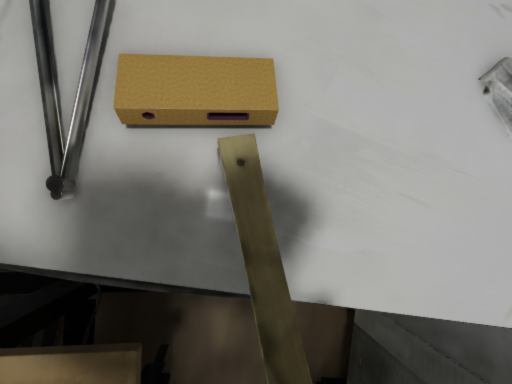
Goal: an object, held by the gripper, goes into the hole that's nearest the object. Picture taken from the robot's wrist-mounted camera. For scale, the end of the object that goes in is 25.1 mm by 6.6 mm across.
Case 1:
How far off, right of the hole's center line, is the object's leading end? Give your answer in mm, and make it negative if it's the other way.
4.6

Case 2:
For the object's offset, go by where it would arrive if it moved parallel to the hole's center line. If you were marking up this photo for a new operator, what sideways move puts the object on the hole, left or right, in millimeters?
Left, 4.6 mm

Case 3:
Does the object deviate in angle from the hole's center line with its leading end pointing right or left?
left

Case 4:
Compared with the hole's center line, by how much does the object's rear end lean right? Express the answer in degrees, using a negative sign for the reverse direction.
8

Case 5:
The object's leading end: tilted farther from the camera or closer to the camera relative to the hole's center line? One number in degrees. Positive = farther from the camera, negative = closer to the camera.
4

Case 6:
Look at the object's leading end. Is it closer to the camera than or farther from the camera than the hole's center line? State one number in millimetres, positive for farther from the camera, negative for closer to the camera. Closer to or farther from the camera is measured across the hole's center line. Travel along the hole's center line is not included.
-3.7

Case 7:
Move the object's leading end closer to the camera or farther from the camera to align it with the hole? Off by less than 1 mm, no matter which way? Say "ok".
farther

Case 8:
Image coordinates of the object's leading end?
(236, 137)

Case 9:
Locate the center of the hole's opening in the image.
(228, 116)

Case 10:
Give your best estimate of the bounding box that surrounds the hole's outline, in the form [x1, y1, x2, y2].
[208, 112, 248, 119]

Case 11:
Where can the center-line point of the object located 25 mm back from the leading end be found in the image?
(243, 170)

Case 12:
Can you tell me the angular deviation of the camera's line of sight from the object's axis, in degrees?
57

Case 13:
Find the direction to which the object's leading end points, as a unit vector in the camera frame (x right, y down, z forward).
[-0.21, -0.90, 0.39]

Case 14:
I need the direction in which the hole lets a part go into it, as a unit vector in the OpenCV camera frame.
[-0.07, -0.94, 0.34]

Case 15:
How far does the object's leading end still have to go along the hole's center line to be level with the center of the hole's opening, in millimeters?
18.7 mm

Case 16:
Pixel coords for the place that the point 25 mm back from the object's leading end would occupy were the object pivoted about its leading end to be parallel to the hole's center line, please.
(237, 172)
